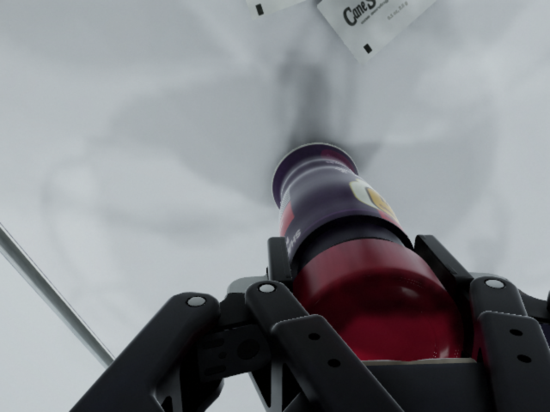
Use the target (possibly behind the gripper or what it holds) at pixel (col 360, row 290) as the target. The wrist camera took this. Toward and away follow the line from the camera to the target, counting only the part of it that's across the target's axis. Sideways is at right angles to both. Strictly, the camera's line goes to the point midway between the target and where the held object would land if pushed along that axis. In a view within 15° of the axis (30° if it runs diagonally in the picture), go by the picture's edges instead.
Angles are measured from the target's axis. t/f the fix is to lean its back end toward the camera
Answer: false

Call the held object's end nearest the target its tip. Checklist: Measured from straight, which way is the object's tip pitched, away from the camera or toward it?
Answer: The tip is pitched 4° away from the camera.

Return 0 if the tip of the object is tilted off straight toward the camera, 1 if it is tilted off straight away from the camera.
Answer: 1

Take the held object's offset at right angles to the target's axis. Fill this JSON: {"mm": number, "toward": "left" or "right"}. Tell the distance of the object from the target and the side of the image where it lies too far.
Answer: {"mm": 1.8, "toward": "left"}

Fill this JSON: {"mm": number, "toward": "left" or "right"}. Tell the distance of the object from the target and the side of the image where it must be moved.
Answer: {"mm": 1.8, "toward": "right"}
